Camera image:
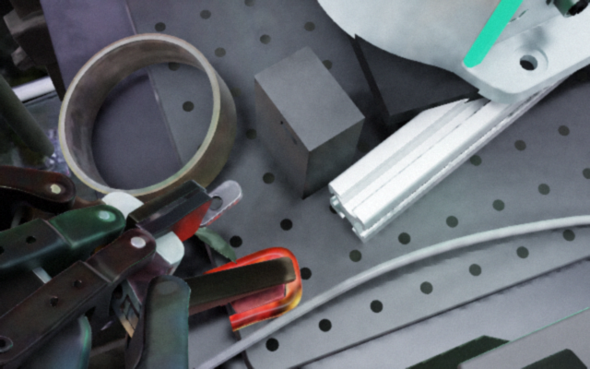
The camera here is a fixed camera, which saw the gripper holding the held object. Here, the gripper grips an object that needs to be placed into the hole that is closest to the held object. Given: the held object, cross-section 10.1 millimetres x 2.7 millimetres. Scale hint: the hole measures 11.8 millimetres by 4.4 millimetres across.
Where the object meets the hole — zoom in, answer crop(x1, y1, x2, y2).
crop(190, 40, 400, 250)
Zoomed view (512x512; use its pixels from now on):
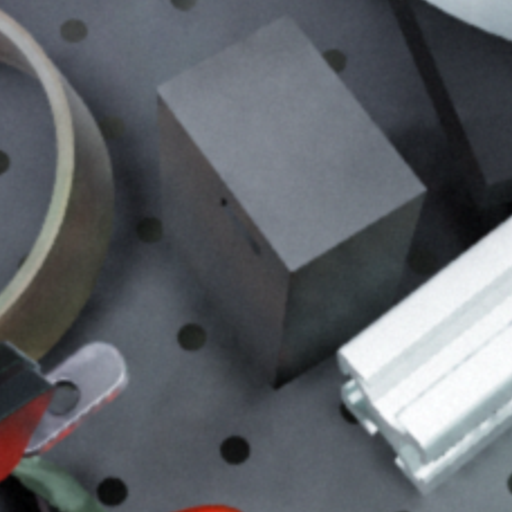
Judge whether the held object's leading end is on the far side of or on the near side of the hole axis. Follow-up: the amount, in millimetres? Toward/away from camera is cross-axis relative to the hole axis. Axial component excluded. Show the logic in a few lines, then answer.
Leading end at [120, 354], hole at [240, 226]
Gap along the axis ≈ 30.3 mm
Pushed straight in, it lands at [271, 262]
Its miss has a component of 8.7 px to the near side
Scale that way ≈ 1.56 px/mm
Offset = 8.7 / 1.56 = 5.6 mm
=> near side, 5.6 mm
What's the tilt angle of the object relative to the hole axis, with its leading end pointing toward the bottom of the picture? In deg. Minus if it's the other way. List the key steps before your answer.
Leading end at [120, 354]
10 mm back along its center line: [72, 391]
If it were straight, that would be at [68, 385]
The difference has a component of 7.1 px toward the bottom of the picture
At about 6.11 px/mm, that's 7.1 / 6.11 = 1.2 mm
Its tail end leans asin(1.2 / 10) = 7° that way, so its leading end points toward the top of the picture
=> -7
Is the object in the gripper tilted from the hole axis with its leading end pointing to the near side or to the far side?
near side
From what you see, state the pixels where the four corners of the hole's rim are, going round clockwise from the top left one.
[221, 195], [260, 247], [258, 257], [221, 206]
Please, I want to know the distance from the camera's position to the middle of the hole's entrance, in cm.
27.2 cm
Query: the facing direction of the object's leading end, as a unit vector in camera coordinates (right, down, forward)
[0.78, -0.61, 0.11]
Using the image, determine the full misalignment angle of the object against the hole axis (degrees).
9°
